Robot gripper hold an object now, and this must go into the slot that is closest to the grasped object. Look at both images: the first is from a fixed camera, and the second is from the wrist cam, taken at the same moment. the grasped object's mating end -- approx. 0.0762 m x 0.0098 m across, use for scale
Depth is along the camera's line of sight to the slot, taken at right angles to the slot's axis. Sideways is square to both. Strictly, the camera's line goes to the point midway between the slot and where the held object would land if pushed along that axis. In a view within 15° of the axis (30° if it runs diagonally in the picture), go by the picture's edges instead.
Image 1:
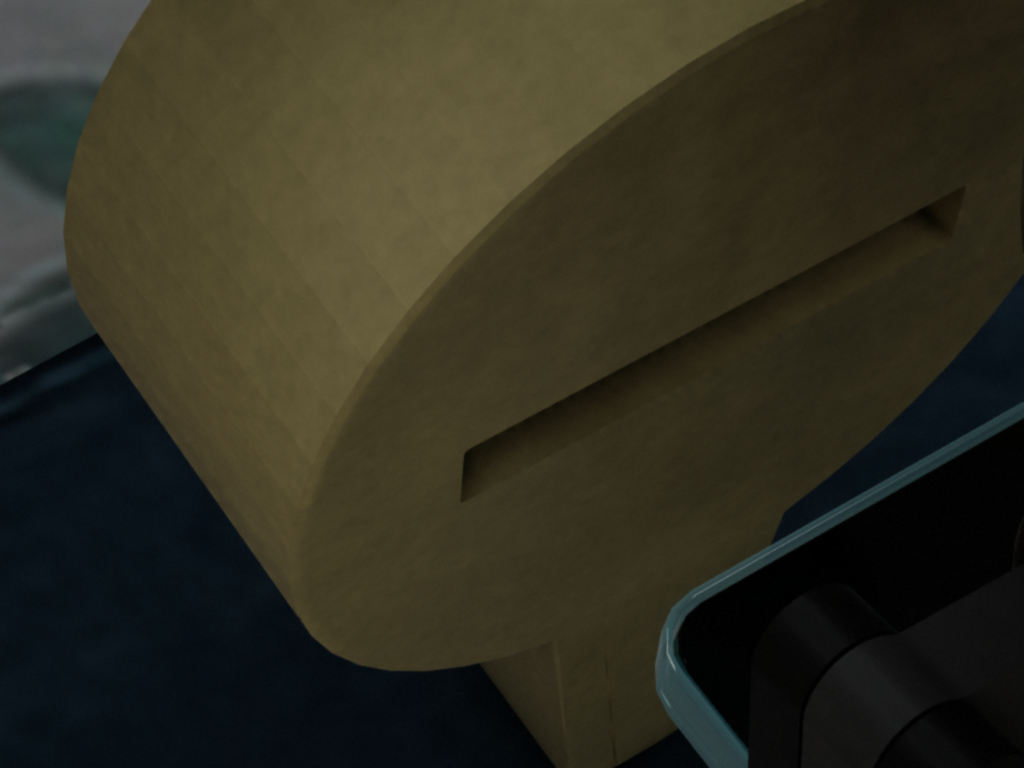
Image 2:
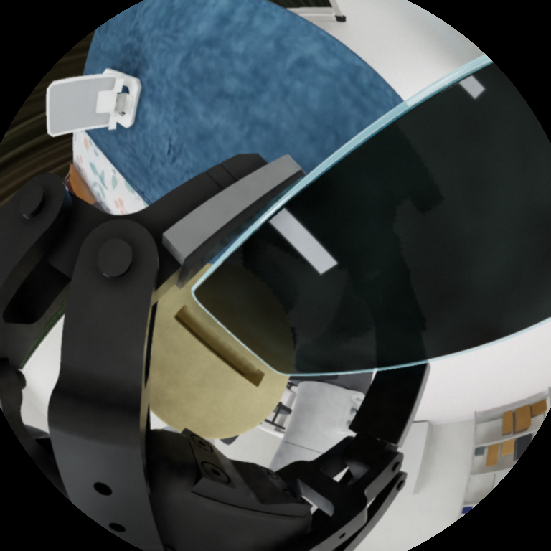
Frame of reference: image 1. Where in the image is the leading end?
(873, 502)
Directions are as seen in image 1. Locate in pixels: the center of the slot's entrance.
(718, 340)
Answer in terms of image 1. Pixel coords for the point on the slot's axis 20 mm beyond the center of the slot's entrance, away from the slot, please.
(811, 453)
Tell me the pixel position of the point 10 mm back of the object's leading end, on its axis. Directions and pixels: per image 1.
(921, 559)
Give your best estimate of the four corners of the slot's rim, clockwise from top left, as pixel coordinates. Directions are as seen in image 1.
(464, 451), (967, 184), (951, 239), (460, 504)
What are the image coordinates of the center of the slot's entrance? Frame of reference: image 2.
(222, 349)
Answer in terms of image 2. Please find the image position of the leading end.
(240, 333)
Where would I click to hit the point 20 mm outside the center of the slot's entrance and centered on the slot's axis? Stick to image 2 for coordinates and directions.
(235, 347)
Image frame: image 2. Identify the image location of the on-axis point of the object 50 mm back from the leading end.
(299, 316)
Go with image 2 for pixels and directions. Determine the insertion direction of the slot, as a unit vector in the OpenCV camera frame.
[-0.62, 0.35, 0.70]
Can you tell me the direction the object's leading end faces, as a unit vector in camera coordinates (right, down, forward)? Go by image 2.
[-0.61, 0.35, 0.72]
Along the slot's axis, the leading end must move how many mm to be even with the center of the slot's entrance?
27.4 mm
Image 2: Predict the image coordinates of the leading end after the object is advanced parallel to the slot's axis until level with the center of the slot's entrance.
(221, 338)
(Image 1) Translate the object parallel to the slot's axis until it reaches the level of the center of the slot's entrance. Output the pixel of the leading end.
(746, 349)
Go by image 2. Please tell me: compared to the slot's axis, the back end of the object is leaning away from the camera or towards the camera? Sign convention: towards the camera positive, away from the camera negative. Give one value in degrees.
0.9
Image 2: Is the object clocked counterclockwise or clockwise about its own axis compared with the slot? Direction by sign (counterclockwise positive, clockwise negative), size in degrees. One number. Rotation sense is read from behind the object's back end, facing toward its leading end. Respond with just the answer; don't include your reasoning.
-0.6
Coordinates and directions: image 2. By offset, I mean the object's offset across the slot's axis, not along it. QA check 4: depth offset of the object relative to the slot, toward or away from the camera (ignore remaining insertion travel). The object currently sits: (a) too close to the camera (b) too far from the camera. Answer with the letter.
b
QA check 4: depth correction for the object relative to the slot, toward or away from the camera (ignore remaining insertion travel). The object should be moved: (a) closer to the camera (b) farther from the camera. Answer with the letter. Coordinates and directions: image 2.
a
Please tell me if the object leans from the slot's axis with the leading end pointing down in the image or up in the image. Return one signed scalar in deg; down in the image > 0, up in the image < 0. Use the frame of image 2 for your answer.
-0.3
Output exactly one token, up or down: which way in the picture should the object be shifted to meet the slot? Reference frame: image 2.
down
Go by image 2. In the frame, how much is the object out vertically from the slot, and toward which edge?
7.9 mm, toward the top edge
